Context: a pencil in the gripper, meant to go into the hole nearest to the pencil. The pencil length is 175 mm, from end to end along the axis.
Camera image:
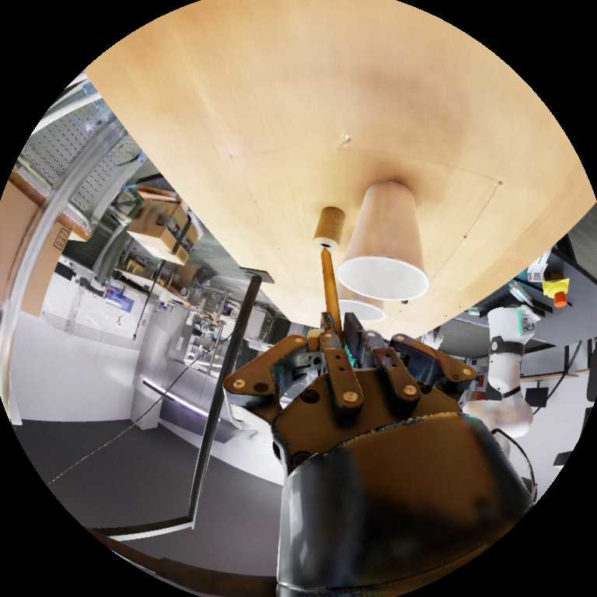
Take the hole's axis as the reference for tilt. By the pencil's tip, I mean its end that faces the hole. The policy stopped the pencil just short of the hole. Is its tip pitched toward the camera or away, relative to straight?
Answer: Its tip is pitched away from the camera.

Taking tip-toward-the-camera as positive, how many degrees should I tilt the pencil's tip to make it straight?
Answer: 27 degrees

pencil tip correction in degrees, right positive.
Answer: 12
